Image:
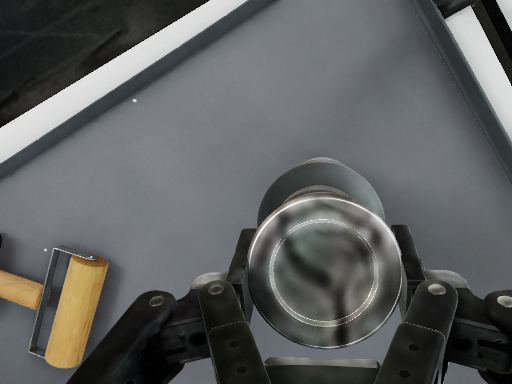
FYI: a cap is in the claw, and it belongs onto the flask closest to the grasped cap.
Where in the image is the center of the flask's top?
[318, 241]
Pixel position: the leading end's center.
[323, 260]
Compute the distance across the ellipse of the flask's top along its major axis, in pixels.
105
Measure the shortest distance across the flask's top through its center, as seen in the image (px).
101
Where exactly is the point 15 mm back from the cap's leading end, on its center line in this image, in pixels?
[323, 268]
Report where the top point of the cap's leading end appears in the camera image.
[324, 191]
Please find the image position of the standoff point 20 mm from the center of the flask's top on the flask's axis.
[318, 250]
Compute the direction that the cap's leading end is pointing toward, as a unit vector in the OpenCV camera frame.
[0.15, -0.04, 0.99]
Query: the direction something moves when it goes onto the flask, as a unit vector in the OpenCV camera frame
[0.15, -0.09, 0.99]
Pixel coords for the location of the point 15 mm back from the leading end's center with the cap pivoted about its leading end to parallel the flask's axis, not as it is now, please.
[323, 270]
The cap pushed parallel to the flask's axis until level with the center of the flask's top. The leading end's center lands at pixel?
[323, 246]
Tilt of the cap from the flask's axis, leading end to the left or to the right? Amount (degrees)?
0.4 deg right
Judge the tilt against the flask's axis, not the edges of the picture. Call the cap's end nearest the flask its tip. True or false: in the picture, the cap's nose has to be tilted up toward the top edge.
True
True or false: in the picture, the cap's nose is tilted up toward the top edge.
False
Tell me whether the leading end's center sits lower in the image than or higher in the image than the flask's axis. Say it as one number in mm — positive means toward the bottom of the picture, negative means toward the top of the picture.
2.5
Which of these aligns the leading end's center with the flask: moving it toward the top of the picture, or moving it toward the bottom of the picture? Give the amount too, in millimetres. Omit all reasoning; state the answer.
2.5 mm up
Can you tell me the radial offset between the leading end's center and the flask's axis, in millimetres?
3.3
